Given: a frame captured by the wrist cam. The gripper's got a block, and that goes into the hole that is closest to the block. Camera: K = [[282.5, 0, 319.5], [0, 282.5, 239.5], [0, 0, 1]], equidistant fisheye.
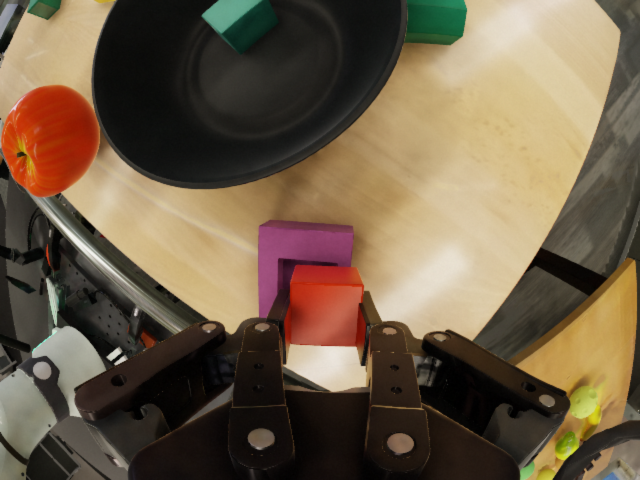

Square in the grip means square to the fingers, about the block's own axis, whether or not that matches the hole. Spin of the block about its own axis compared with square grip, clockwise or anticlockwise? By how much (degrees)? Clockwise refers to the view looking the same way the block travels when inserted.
0°

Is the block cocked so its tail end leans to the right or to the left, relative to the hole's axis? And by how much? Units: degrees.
5° right

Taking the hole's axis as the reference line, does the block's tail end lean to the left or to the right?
right

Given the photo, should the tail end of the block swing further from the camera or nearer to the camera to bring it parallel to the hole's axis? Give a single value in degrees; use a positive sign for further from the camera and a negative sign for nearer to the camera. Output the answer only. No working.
2
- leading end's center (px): (324, 294)
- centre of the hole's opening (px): (306, 288)
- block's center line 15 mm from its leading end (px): (325, 306)
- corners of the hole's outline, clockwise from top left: (277, 257), (338, 263), (333, 317), (277, 311)
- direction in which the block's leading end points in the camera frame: [0.01, -0.21, 0.98]
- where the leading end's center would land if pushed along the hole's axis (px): (325, 289)
